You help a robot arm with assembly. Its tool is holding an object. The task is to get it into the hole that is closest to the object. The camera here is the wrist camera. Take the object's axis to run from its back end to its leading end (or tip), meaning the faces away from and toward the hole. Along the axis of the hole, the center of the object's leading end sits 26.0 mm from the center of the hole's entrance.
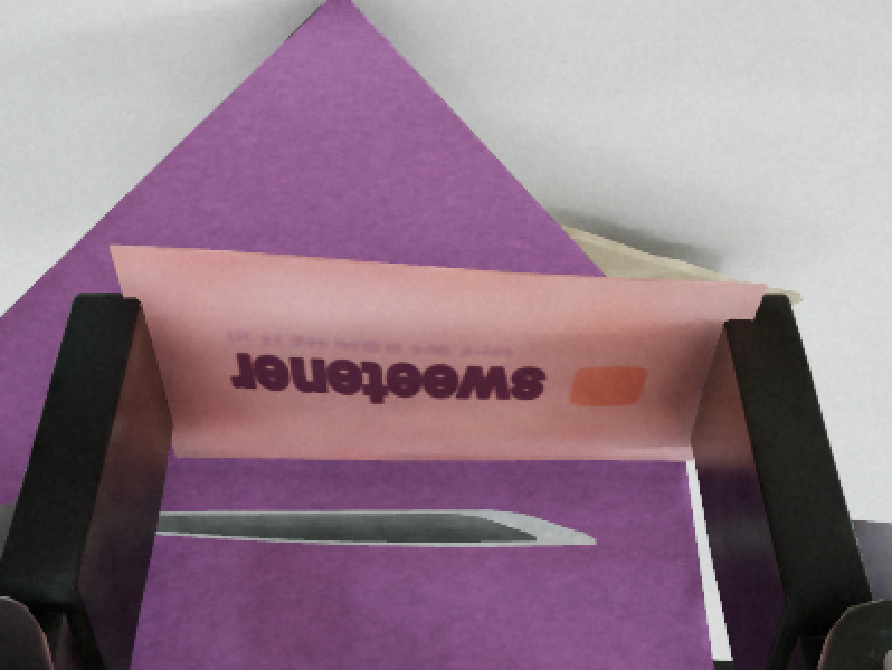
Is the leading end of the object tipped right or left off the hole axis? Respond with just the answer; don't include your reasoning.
left

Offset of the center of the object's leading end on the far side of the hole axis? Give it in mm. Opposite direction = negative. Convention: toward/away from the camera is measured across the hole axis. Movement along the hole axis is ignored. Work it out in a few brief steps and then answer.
Leading end at (431, 461), hole at (302, 528)
Gap along the axis ≈ 26.0 mm
Pushed straight in, it lands at (433, 558)
Its miss has a component of 45.5 px towards the camera
Scale that way ≈ 6.64 px/mm
Offset = 45.5 / 6.64 = 6.9 mm
So: -6.9

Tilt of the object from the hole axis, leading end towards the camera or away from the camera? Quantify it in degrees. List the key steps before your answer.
If it were straight, the object would be seen about 30° from end-on
It's seen about 35° from end-on
Its back end leans 35 - 30 = 5° away from the camera, so its leading end points towards the camera
So: towards, 5 degrees

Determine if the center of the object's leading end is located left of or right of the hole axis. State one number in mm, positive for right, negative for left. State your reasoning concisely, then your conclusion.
Leading end at (431, 461), hole at (302, 528)
Gap along the axis ≈ 26.0 mm
Pushed straight in, it lands at (433, 558)
Its miss has a component of 126.6 px right
Scale that way ≈ 7.35 px/mm
Offset = 126.6 / 7.35 = 17.2 mm
So: 17.2
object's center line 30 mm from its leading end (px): (433, 289)
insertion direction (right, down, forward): [0.03, 0.58, 0.82]
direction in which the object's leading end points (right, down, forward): [0.01, 0.64, 0.77]
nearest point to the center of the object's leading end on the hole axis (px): (281, 430)
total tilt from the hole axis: 5 degrees
